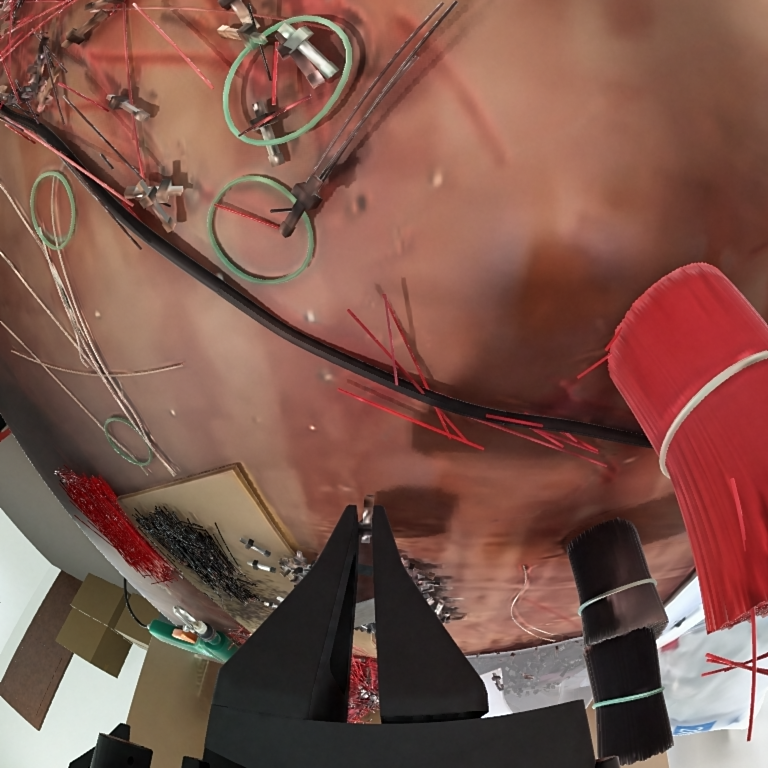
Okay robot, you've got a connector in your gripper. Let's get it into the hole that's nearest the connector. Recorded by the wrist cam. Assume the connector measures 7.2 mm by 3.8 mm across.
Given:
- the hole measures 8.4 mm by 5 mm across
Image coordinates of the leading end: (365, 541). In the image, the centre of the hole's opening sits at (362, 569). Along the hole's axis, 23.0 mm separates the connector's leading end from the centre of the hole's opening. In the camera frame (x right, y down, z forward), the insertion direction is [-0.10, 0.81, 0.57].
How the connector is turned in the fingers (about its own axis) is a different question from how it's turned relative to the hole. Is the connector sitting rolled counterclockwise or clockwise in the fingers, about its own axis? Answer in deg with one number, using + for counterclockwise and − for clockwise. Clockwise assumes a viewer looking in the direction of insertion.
0
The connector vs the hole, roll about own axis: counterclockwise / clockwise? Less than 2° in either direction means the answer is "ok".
counterclockwise
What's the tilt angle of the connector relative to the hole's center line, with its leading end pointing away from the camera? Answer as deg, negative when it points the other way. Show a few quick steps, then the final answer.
Leading end at (365, 541)
20 mm back along its center line: (369, 496)
If it were straight, that would be at (369, 510)
The difference has a component of 14.9 px away from the camera
At about 2.37 px/mm, that's 14.9 / 2.37 = 6.3 mm
Its rear end leans asin(6.3 / 20) = 18° that way, so its leading end points toward the camera
Answer: -18
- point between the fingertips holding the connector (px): (366, 515)
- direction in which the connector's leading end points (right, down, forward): [-0.09, 0.95, 0.29]
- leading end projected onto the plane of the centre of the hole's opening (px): (361, 569)
